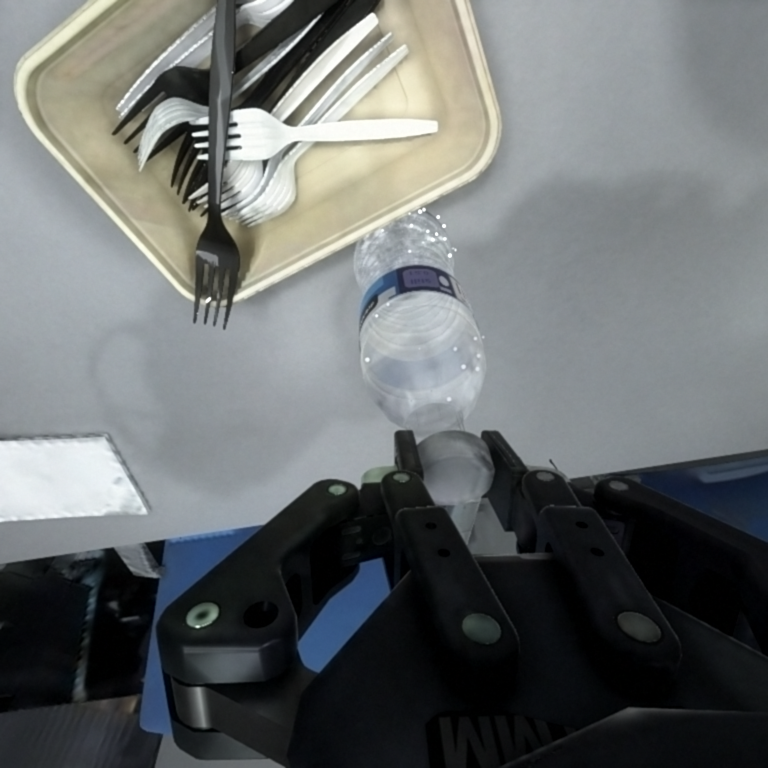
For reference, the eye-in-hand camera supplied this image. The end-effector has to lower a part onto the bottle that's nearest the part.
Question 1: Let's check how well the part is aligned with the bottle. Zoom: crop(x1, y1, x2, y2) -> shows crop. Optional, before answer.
crop(380, 370, 530, 520)
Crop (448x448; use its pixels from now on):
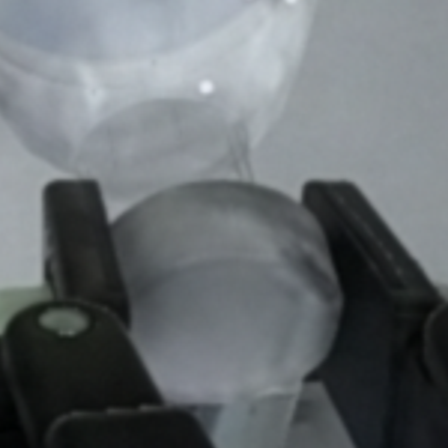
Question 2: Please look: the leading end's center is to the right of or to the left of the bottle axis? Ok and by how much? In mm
Right, 3.1 mm
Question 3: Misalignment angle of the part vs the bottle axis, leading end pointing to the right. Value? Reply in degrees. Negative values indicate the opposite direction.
+1
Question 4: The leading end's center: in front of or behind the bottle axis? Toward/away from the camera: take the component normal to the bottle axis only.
In front
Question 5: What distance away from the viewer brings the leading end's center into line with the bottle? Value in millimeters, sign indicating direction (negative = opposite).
+3.1
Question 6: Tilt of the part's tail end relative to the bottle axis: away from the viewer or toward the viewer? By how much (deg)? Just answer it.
Toward, 1°
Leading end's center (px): [206, 257]
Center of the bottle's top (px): [172, 210]
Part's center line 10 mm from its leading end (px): [218, 321]
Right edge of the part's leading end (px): [324, 237]
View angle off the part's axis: 50°
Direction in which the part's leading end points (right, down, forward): [-0.03, -0.64, 0.77]
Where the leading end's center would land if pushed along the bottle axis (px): [192, 190]
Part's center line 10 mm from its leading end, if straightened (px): [220, 322]
